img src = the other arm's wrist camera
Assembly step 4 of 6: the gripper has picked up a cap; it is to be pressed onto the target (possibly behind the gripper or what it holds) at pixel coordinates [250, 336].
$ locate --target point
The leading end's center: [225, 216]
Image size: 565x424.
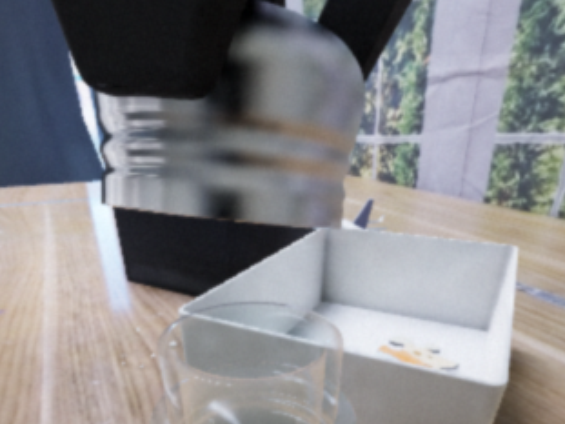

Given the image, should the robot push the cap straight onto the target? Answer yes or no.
No. Swing the cap's back end 7° left and 11° closer to the camera, pivoting on its leading end. Move the cap 3 mm right and 2 mm closer to the camera. Then guide it straight on.
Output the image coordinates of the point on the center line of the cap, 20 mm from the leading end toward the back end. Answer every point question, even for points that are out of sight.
[235, 47]
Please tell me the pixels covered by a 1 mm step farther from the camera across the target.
2.8
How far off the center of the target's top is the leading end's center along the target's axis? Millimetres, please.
18 mm
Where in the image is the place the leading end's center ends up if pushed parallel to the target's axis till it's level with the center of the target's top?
[232, 330]
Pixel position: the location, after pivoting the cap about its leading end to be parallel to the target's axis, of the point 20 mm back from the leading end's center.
[214, 38]
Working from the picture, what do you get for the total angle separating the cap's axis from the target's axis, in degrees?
13°
